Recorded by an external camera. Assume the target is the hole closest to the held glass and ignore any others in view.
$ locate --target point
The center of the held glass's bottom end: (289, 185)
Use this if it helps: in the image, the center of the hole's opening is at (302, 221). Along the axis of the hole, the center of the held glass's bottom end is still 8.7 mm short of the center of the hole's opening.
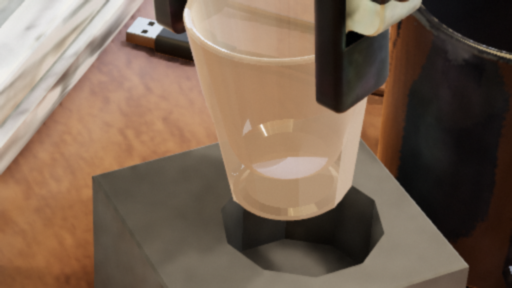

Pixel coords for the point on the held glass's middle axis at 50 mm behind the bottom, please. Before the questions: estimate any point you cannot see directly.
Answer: (283, 38)
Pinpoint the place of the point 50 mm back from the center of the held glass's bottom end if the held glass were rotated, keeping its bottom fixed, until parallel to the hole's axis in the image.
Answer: (299, 43)
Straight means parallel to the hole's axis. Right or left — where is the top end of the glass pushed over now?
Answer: It is pushed over to the left.
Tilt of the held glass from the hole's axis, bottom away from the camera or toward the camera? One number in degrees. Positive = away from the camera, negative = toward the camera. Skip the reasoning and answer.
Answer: -3
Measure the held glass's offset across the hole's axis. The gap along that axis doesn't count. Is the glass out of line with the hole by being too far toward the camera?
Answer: No
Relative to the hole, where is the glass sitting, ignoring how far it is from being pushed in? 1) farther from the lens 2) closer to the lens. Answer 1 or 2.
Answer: 1
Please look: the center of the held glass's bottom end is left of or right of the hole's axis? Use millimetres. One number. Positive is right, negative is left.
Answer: -4
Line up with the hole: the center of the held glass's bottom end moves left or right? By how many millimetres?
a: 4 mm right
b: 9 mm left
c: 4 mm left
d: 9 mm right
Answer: a
